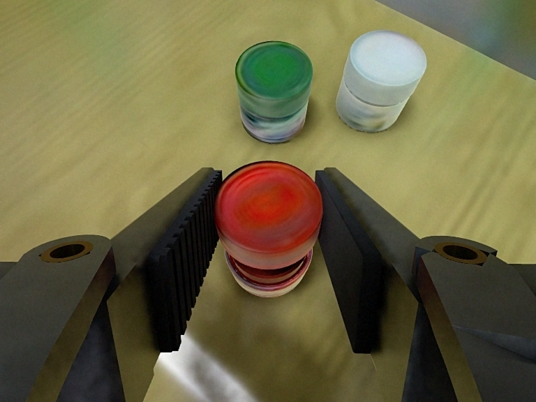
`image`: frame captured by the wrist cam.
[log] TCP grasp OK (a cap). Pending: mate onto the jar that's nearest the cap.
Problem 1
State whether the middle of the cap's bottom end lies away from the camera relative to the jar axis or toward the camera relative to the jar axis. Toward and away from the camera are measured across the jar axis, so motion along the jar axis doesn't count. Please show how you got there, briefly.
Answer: Bottom at (268, 221), jar at (268, 237)
Gap along the axis ≈ 5.5 mm
Pushed straight on, it lands at (268, 226)
Its miss has a component of 10.4 px away from the camera
Scale that way ≈ 2.78 px/mm
Offset = 10.4 / 2.78 = 3.7 mm
=> away

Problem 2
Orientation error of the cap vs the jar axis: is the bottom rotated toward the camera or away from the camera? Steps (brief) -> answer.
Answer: If it were straight, the cap would be seen about 20° from end-on
It's seen about 30° from end-on
Its top leans 30 - 20 = 10° away from the camera, so its bottom points toward the camera
=> toward

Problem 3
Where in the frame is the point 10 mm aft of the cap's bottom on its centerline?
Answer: (267, 205)

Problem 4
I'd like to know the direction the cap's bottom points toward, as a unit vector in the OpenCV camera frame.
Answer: [0.01, 0.55, 0.83]

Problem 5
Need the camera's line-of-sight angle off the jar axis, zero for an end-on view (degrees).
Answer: 17 deg

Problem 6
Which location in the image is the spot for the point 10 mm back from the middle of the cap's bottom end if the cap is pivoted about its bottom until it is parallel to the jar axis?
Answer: (268, 210)
